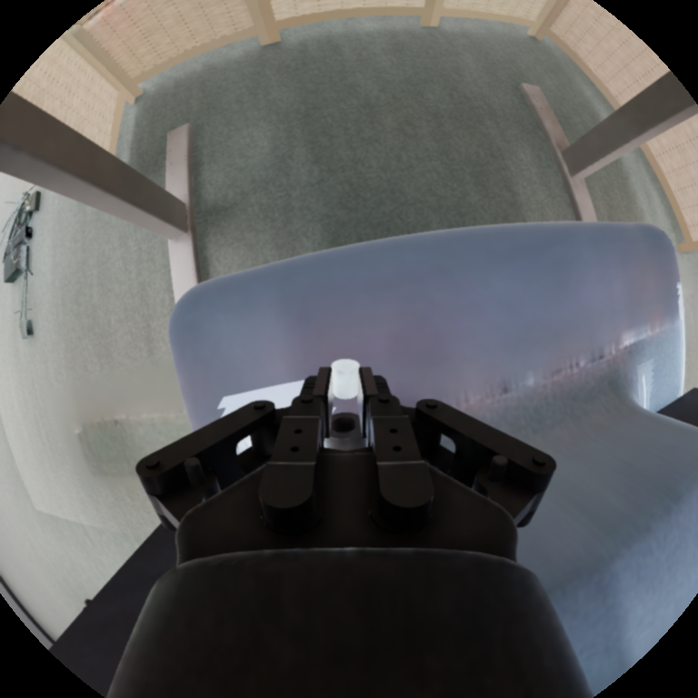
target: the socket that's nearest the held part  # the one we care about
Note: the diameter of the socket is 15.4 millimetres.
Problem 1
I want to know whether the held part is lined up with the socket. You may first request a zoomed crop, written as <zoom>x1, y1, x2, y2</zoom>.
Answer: <zoom>300, 360, 430, 490</zoom>
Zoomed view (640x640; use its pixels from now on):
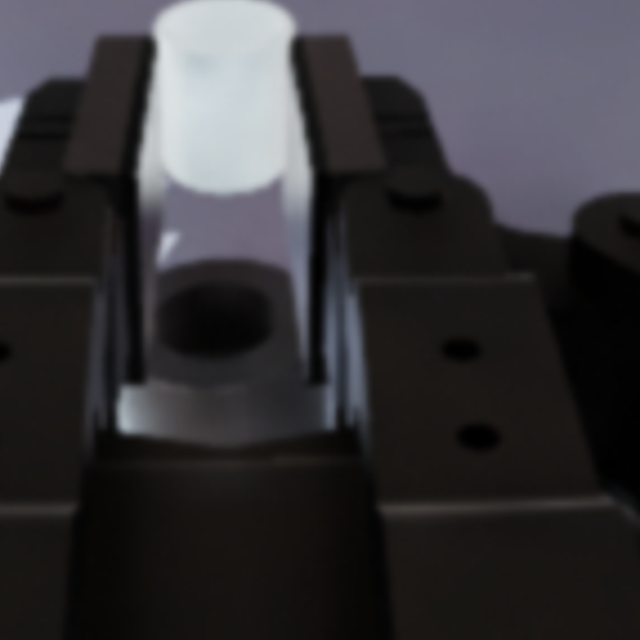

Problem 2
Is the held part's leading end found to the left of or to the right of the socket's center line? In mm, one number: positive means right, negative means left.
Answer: 2.7

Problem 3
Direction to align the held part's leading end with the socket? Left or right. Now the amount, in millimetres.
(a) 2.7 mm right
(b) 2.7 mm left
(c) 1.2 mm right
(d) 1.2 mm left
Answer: b

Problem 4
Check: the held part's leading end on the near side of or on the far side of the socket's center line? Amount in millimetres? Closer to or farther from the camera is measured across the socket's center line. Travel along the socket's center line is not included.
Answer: Near side, 3.7 mm

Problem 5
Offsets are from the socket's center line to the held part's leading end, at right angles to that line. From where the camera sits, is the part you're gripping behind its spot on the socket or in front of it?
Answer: In front
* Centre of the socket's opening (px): (215,319)
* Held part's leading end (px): (225,165)
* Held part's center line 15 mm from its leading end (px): (224,43)
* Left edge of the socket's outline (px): (152,324)
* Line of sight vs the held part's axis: 60°
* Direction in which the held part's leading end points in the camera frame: [0.00, 0.93, 0.37]
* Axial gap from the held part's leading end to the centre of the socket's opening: 24.2 mm
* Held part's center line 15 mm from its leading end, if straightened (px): (215,45)
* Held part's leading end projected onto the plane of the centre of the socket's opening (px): (239,335)
